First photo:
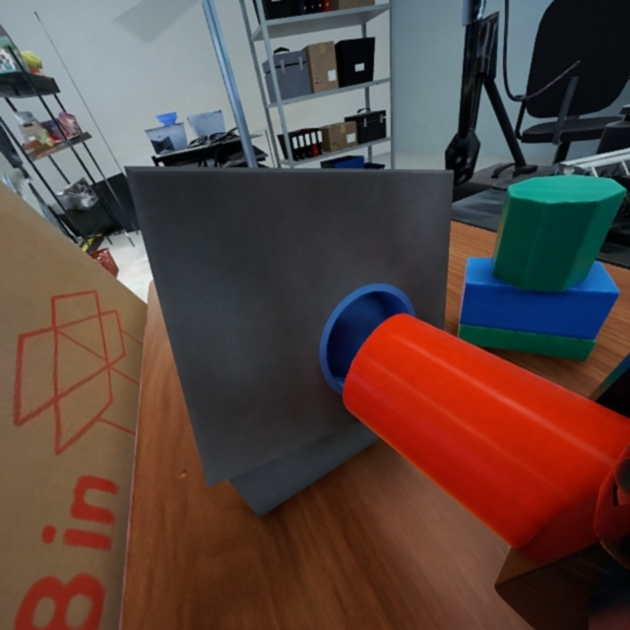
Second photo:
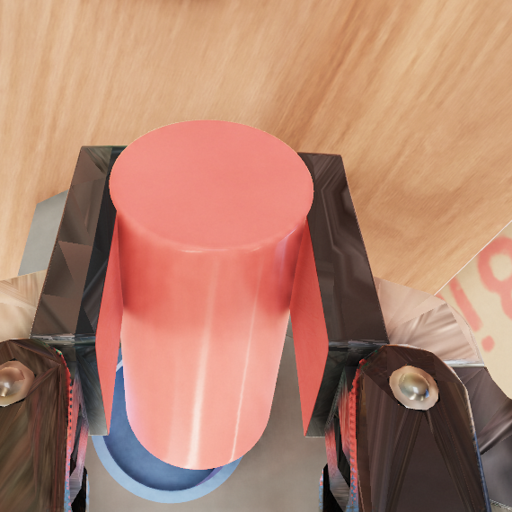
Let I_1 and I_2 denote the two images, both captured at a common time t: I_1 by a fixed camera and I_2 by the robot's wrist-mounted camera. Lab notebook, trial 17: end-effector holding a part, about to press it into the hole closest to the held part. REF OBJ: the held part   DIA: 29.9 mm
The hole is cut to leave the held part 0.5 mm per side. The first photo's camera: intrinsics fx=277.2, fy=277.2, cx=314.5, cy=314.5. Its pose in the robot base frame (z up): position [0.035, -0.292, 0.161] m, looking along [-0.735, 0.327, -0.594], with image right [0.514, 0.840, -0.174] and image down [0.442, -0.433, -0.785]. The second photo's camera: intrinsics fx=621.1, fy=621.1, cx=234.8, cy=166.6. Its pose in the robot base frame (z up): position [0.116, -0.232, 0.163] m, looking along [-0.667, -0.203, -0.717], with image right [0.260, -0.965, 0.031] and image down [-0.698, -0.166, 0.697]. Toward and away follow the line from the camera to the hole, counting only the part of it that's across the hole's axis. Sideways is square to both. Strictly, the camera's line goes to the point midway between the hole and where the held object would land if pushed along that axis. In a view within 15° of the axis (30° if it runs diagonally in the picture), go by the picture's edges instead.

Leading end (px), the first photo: (379, 362)
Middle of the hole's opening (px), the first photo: (372, 343)
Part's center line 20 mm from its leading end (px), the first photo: (452, 409)
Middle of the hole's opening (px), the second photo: (173, 410)
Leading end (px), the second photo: (198, 398)
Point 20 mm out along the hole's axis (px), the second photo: (192, 391)
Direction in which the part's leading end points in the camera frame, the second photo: [-0.07, 0.77, 0.63]
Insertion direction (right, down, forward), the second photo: [-0.26, 0.50, 0.82]
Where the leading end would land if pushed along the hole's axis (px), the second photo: (191, 405)
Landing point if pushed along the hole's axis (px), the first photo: (363, 353)

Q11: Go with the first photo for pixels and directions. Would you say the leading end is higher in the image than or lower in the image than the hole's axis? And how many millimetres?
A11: 4.0 mm lower

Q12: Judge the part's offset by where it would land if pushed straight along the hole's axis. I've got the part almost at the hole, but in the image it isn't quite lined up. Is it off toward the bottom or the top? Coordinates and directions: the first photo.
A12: bottom

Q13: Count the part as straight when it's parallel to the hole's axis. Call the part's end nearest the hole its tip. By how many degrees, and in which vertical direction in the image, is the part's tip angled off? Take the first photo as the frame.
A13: 3° up

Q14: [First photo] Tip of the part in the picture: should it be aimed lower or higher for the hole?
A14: lower

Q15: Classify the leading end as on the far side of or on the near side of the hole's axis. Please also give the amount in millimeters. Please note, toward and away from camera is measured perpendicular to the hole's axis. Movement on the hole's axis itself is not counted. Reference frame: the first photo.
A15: 1.4 mm to the near side

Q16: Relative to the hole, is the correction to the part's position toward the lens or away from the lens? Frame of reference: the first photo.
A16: Away from the lens

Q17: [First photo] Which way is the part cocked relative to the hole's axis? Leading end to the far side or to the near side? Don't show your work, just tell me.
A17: Near side

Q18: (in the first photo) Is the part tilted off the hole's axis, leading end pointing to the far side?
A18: No

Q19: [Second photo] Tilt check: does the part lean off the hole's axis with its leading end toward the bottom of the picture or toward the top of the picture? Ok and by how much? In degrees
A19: 19° down

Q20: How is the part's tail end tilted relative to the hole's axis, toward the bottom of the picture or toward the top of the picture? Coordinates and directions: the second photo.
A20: Up
